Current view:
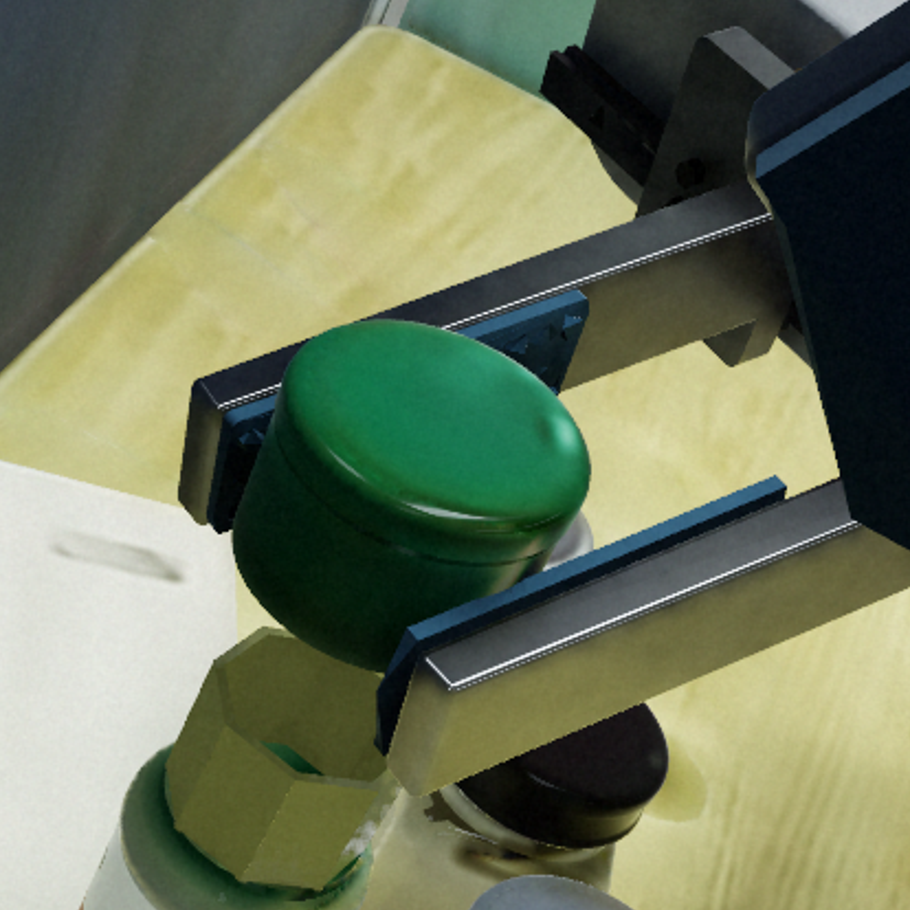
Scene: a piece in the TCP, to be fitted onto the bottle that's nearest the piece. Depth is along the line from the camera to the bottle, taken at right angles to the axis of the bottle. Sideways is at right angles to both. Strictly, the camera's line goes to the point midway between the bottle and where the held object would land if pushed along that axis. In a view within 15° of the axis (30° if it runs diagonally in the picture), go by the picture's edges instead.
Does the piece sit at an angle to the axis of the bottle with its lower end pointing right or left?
Right
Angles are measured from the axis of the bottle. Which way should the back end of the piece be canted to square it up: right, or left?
It should be canted right.
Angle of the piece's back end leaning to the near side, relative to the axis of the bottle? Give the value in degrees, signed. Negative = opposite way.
3
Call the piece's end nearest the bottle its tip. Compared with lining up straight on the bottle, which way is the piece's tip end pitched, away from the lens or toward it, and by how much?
Away from the lens, 3°
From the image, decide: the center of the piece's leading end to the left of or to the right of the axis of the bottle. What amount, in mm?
Left, 2.0 mm
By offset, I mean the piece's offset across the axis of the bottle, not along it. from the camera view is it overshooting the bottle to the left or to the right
to the left
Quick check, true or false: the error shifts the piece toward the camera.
True
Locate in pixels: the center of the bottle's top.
[319, 705]
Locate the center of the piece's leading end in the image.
[372, 571]
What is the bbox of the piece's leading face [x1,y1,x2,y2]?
[230, 471, 511, 680]
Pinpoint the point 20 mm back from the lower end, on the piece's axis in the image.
[433, 437]
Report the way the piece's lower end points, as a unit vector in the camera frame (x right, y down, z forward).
[-0.25, 0.62, 0.74]
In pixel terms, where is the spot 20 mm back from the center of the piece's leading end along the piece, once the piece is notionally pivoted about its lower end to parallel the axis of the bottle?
[443, 437]
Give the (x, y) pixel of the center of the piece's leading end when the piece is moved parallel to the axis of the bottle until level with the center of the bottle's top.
[297, 713]
